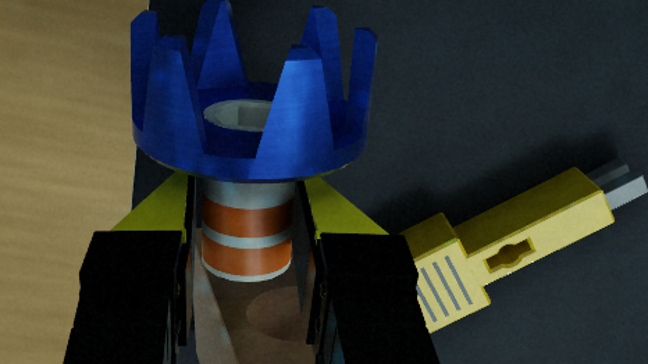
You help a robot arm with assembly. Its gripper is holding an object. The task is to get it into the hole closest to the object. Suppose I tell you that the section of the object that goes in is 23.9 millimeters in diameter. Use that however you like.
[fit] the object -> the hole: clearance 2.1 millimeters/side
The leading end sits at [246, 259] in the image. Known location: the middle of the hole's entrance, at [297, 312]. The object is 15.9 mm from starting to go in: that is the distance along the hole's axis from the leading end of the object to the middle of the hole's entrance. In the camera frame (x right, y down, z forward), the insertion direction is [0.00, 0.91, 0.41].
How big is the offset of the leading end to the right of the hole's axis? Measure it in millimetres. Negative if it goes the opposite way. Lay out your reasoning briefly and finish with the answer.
Leading end at [246, 259], hole at [297, 312]
Gap along the axis ≈ 15.9 mm
Pushed straight in, it lands at [247, 309]
Its miss has a component of 49.6 px to the left
Scale that way ≈ 3.6 px/mm
Offset = 49.6 / 3.6 = 13.8 mm
=> -13.8

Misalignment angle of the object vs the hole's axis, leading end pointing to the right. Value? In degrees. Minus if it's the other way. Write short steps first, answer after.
Leading end at [246, 259]
50 mm back along its center line: [252, 79]
If it were straight, that would be at [241, 78]
The difference has a component of 11.1 px to the right
At about 4.12 px/mm, that's 11.1 / 4.12 = 2.7 mm
Its tail end leans asin(2.7 / 50) = 3° that way, so its leading end points to the left
=> -3

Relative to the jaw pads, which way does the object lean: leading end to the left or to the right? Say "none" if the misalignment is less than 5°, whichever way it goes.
none

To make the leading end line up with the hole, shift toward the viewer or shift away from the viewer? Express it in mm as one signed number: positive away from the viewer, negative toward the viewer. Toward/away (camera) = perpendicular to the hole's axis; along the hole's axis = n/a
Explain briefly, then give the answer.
Leading end at [246, 259], hole at [297, 312]
Gap along the axis ≈ 15.9 mm
Pushed straight in, it lands at [247, 309]
Its miss has a component of 3.0 px away from the viewer
Scale that way ≈ 1.93 px/mm
Offset = 3.0 / 1.93 = 1.6 mm
=> -1.6

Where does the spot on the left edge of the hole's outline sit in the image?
[246, 312]

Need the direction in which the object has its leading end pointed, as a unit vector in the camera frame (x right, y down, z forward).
[-0.05, 0.90, 0.43]

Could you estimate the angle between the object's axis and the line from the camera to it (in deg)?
60°

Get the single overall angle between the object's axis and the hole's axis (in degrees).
3°
